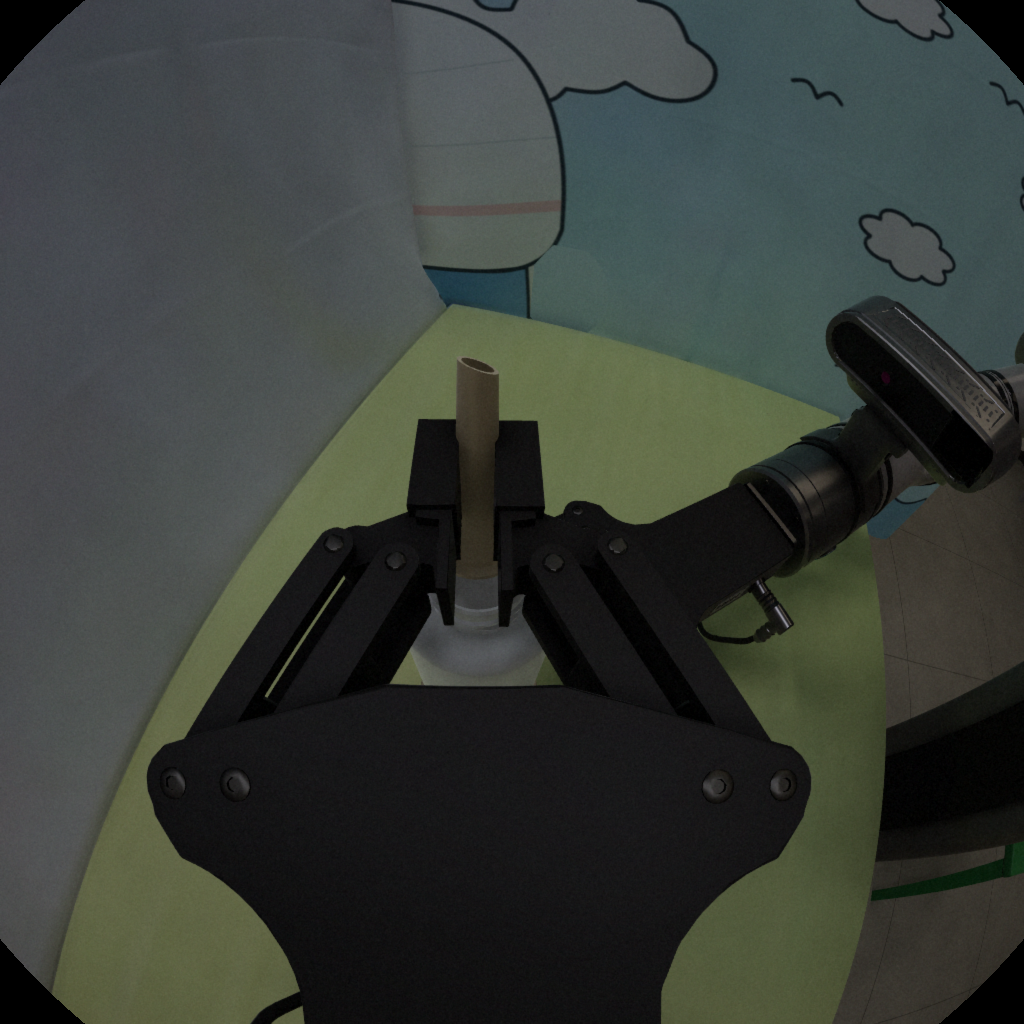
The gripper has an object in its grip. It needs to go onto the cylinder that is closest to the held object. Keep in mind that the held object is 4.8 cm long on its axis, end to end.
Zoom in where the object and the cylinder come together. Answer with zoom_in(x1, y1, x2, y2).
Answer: zoom_in(330, 270, 800, 740)
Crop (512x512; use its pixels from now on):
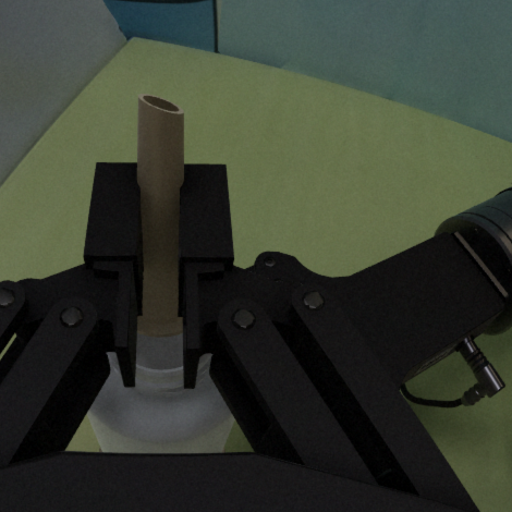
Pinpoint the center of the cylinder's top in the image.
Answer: (161, 322)
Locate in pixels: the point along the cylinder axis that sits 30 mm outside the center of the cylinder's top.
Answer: (162, 227)
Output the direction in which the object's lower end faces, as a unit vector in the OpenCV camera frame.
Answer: [-0.06, 0.63, 0.78]
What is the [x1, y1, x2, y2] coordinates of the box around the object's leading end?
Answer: [109, 254, 211, 336]
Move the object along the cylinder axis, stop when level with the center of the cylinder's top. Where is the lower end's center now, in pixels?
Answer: (160, 296)
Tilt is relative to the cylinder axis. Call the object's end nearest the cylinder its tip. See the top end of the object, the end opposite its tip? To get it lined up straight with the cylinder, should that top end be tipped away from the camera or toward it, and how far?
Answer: Toward the camera, 2 degrees.
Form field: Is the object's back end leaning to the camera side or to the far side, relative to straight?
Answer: The back end leans 2° to the far side.
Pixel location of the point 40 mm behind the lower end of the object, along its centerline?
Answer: (160, 138)
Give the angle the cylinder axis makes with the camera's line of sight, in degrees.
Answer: 30°
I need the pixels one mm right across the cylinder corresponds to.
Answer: 4.9
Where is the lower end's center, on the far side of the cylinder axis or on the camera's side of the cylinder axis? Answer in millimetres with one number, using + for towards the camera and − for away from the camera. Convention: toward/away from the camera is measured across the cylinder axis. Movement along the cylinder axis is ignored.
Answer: -7
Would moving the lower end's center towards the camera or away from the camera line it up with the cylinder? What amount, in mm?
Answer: Towards, 7 mm
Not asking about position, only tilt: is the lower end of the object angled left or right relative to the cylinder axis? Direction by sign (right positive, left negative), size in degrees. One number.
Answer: 0
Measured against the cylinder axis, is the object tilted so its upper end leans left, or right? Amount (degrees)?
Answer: 0°
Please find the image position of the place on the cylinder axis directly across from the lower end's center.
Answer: (161, 319)
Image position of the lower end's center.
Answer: (160, 293)
